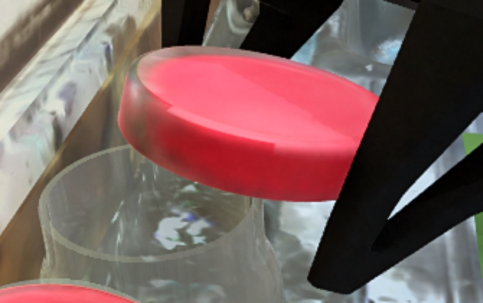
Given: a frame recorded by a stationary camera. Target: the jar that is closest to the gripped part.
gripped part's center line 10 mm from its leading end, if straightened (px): [239, 108]
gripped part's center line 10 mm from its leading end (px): [249, 107]
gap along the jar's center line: 13.1 mm
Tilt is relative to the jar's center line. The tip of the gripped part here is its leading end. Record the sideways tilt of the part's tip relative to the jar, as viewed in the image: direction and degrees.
Left, 16°
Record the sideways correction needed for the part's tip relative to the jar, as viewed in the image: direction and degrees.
Right, 16°
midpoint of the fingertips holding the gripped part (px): [236, 215]
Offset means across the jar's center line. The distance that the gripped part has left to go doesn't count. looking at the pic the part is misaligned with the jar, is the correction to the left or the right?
to the left
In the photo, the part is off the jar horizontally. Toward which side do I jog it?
The left side
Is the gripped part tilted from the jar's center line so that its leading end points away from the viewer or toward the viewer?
toward
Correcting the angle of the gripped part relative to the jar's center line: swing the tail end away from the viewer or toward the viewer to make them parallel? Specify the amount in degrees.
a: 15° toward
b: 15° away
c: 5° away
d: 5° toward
d
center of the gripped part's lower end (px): [240, 139]
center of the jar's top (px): [145, 194]
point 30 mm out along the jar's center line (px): [134, 104]
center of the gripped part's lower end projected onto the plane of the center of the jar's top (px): [241, 178]
